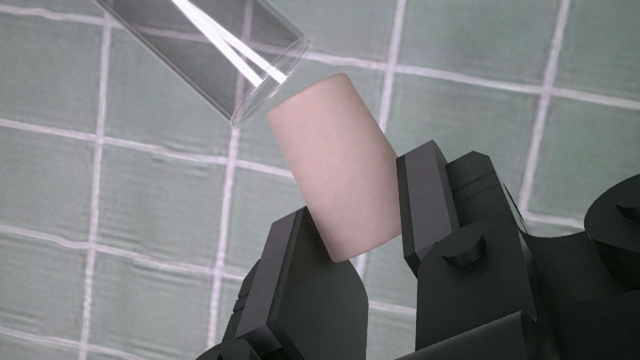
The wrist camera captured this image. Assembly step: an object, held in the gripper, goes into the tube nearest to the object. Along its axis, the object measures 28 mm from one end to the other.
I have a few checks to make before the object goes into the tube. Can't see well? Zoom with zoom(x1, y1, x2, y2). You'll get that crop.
zoom(210, 0, 570, 360)
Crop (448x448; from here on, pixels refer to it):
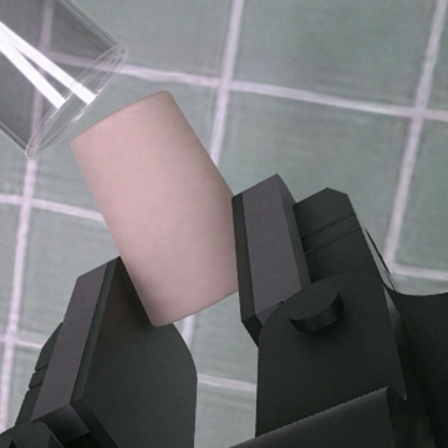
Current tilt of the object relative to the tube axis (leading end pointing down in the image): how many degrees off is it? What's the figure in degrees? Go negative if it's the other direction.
-20.2
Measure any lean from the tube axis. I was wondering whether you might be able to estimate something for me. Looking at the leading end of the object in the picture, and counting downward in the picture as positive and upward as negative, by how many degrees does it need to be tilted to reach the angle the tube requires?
+20.2°
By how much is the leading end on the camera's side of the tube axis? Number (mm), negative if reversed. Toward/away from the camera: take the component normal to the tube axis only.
-4.5
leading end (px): (118, 116)
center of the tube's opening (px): (81, 106)
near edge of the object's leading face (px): (114, 111)
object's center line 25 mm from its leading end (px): (204, 276)
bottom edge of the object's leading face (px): (68, 143)
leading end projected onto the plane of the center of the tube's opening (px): (96, 96)
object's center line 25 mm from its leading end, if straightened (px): (255, 237)
